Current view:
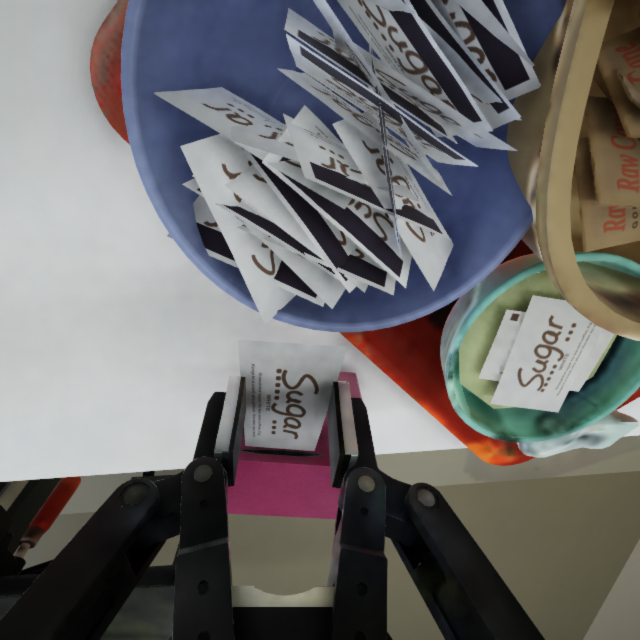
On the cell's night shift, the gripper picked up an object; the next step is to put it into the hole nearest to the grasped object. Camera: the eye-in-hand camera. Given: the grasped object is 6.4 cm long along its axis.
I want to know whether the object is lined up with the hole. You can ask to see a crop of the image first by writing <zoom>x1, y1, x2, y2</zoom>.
<zoom>210, 320, 410, 520</zoom>
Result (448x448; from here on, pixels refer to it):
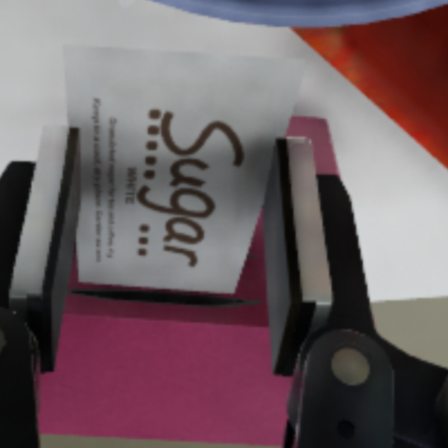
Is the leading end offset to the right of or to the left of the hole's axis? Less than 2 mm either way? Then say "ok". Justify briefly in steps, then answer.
Leading end at [157, 287], hole at [158, 297]
Gap along the axis ≈ 2.4 mm
Pushed straight in, it lands at [156, 296]
Its miss has a component of 2.6 px left
Scale that way ≈ 4.63 px/mm
Offset = 2.6 / 4.63 = 0.6 mm
Answer: ok
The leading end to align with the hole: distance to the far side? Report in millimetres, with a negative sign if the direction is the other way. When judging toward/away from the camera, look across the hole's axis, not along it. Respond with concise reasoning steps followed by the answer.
Leading end at [157, 287], hole at [158, 297]
Gap along the axis ≈ 2.4 mm
Pushed straight in, it lands at [156, 296]
Its miss has a component of 1.1 px to the far side
Scale that way ≈ 3.58 px/mm
Offset = 1.1 / 3.58 = 0.3 mm
Answer: -0.3
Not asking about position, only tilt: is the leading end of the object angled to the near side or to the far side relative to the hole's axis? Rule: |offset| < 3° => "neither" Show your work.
If it were straight, the object would be seen about 44° from end-on
It's seen about 36° from end-on
Its tail end leans 44 - 36 = 8° to the near side, so its leading end points to the far side
Answer: Far side
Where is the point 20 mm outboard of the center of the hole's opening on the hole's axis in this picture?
[167, 225]
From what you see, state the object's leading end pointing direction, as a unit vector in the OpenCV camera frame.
[-0.15, 0.83, 0.54]
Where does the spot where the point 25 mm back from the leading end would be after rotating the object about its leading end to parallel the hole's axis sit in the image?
[167, 195]
